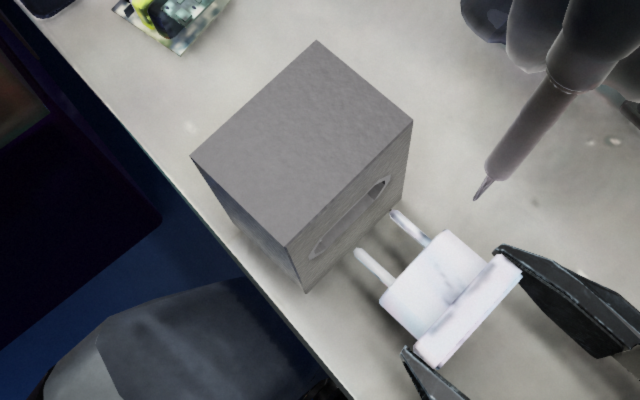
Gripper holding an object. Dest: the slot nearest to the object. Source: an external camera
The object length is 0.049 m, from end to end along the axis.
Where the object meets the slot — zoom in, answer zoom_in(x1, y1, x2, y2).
zoom_in(240, 140, 480, 380)
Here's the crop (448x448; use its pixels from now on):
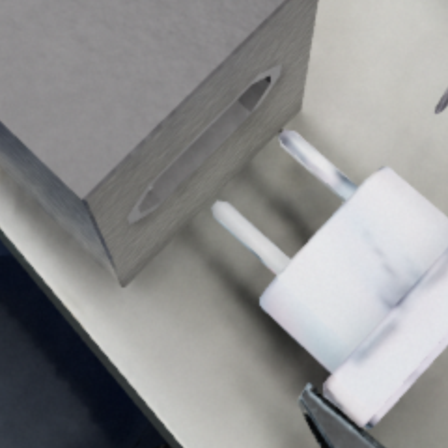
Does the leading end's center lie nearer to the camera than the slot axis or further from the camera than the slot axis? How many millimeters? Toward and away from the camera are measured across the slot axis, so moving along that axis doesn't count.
0.4 mm further
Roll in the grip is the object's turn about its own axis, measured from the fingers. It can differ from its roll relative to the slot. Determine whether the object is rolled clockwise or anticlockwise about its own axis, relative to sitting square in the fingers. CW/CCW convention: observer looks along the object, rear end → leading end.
Anticlockwise
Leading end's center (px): (248, 168)
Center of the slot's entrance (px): (205, 144)
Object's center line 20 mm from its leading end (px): (326, 239)
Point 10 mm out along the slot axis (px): (243, 178)
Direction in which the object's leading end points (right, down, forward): [-0.71, -0.65, 0.27]
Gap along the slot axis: 9.4 mm
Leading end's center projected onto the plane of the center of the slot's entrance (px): (213, 136)
